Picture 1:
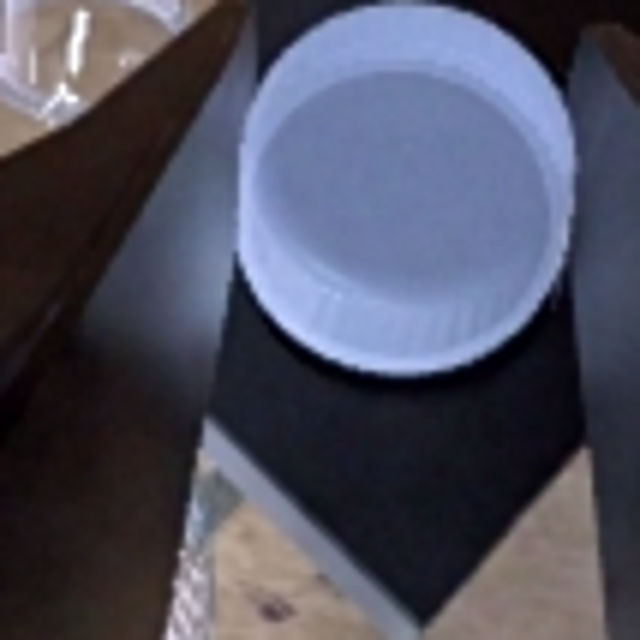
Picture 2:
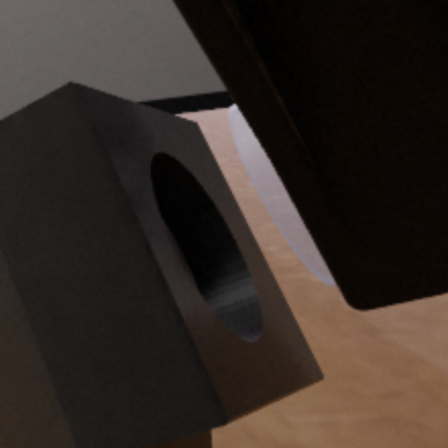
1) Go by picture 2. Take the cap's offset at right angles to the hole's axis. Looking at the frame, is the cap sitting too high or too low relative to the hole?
Too high
